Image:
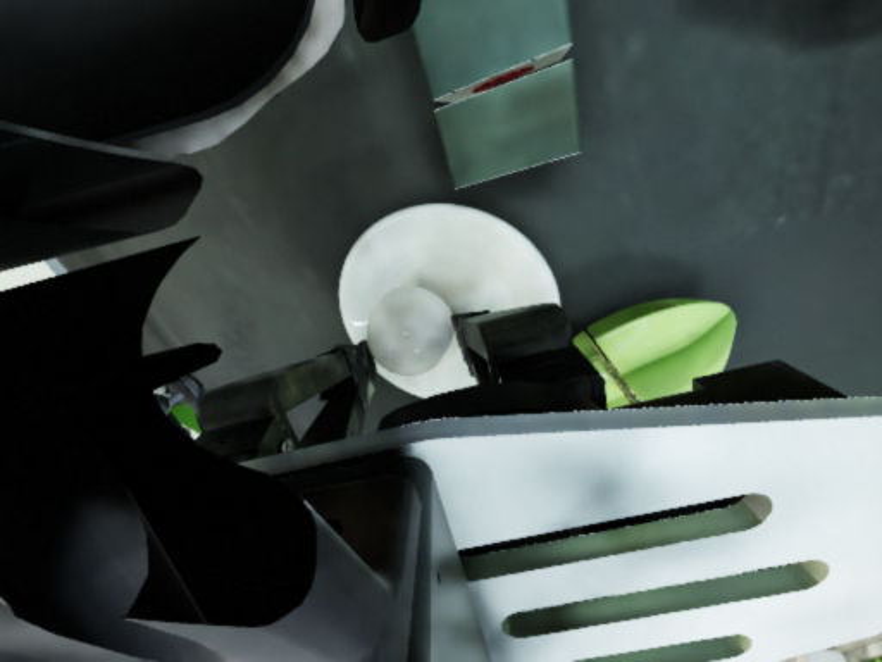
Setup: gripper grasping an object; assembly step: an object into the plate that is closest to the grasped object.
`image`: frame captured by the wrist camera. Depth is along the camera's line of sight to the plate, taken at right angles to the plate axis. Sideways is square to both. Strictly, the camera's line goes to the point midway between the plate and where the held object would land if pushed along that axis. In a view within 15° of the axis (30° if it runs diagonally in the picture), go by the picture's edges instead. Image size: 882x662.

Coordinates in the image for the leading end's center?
(413, 323)
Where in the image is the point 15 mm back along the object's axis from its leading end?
(405, 341)
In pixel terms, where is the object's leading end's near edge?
(428, 289)
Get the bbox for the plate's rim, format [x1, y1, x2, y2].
[347, 221, 545, 396]
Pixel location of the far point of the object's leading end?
(400, 354)
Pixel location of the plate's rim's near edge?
(486, 229)
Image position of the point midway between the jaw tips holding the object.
(413, 335)
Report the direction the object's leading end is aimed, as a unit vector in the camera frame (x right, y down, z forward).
[0.16, -0.51, 0.84]
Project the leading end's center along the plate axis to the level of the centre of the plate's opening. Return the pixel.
(414, 322)
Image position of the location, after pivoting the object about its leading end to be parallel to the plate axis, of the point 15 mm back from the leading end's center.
(404, 341)
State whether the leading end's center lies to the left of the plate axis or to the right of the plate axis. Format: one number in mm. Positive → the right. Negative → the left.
-11.1
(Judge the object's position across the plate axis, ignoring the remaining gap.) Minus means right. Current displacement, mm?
11.1 mm
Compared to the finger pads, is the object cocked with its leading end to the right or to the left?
Right
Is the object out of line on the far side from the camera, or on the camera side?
On the far side from the camera, 7.5 mm.
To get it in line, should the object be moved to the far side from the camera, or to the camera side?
To the camera side, 7.5 mm.
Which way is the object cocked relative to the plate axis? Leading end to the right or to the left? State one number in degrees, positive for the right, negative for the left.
-2
